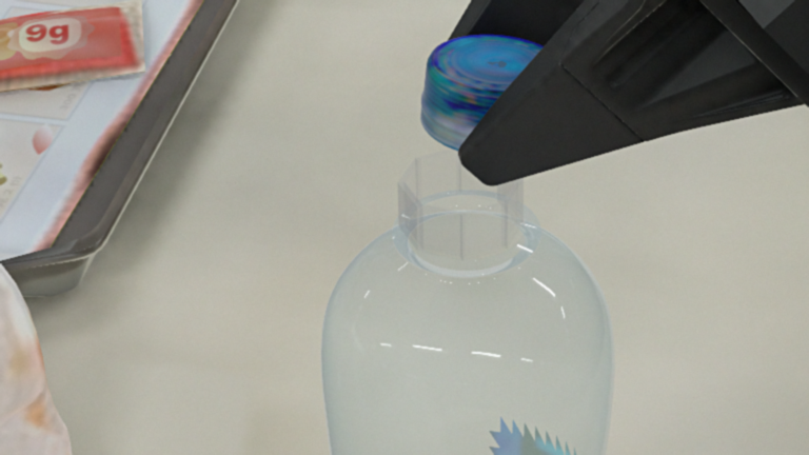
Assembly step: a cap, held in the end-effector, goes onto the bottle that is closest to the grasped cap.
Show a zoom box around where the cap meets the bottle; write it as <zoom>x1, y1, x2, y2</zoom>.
<zoom>340, 0, 620, 280</zoom>
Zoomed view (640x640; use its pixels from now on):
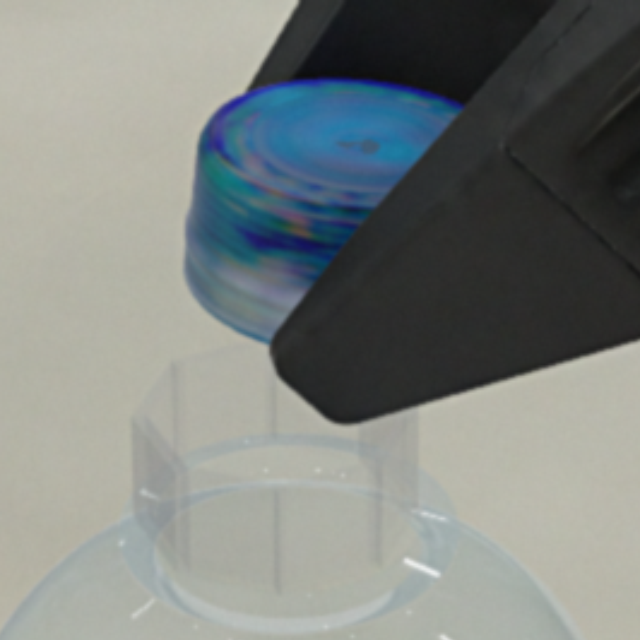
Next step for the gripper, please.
Tilt the cap's top 5° left and 5° to the near side, pivoting on its bottom. Move the cap 7 mm left and 15 mm to the near side. Then slide it straight on.
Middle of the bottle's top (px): [275, 412]
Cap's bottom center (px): [346, 285]
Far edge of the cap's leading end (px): [344, 211]
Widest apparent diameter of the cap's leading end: 329 px
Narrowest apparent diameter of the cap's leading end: 150 px
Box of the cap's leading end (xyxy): [183, 210, 510, 364]
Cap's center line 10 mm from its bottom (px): [356, 194]
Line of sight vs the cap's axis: 63°
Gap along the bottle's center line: 5 mm
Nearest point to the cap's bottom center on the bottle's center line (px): [274, 368]
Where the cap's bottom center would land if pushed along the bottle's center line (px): [346, 328]
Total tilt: 7°
